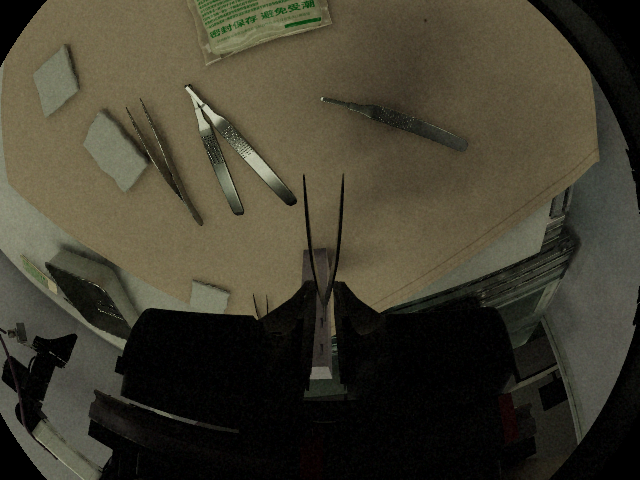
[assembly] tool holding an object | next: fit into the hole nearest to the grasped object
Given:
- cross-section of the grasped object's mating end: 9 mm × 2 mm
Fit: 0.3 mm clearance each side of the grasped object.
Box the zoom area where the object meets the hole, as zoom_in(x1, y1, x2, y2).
zoom_in(290, 250, 390, 350)
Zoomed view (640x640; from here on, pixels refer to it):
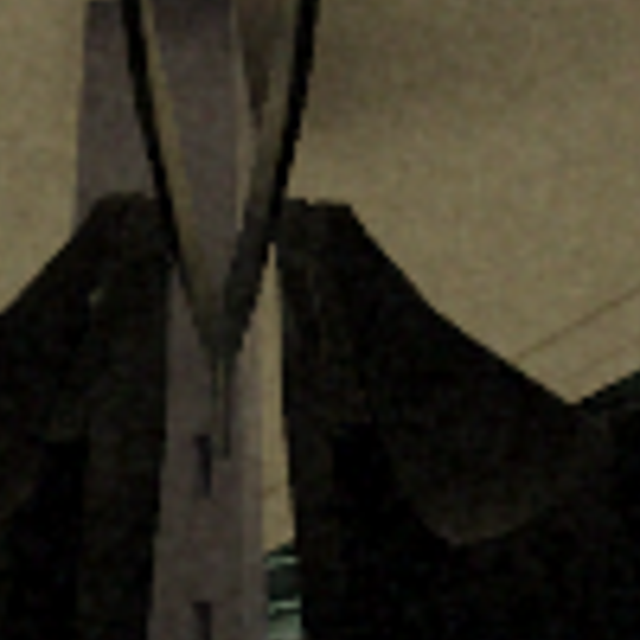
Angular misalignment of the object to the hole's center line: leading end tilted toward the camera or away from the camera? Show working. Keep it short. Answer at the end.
Leading end at [220, 439]
50 mm back along its center line: [219, 272]
If it were straight, that would be at [164, 193]
The difference has a component of 83.2 px toward the camera
At about 8.49 px/mm, that's 83.2 / 8.49 = 9.8 mm
Its back end leans asin(9.8 / 50) = 11° that way, so its leading end points away from the camera
=> away
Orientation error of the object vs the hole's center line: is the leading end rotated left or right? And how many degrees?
left, 4°
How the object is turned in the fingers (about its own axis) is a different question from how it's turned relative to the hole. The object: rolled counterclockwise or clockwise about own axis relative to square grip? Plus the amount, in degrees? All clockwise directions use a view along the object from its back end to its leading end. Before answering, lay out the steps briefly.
Across its leading end, its midline runs from [212, 439] to [229, 438]
Square in the fingers, that would run from [212, 439] to [229, 439]
So it's rolled about 1° counterclockwise
=> counterclockwise, 1°
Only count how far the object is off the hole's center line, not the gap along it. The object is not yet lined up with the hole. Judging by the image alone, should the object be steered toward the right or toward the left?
Toward the left
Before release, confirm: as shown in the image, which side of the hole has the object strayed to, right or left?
Right
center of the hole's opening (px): [201, 466]
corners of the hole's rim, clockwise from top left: [190, 433], [211, 432], [212, 499], [190, 500]
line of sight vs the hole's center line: 28°
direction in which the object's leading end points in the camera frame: [0.02, 0.59, 0.81]
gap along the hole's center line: 10.0 mm
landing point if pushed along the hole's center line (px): [229, 475]
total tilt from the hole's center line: 12°
